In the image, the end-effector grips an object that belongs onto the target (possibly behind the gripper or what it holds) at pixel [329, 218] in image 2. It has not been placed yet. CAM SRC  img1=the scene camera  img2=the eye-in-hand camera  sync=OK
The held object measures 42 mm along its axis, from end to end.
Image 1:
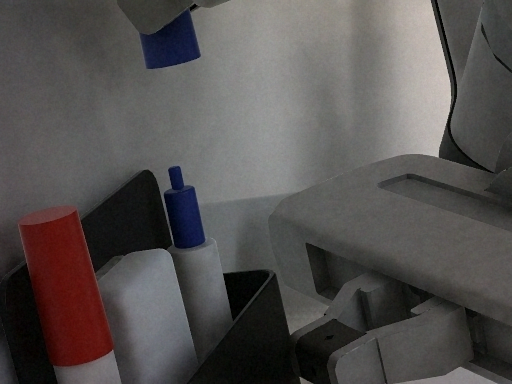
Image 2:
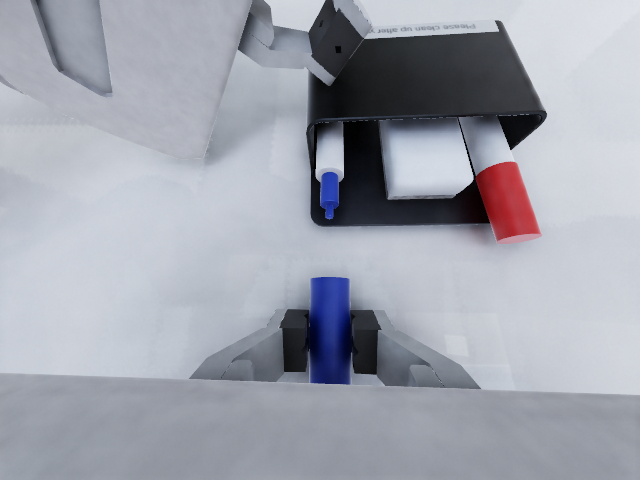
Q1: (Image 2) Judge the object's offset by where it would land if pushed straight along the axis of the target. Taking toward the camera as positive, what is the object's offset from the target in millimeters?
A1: 8.6 mm
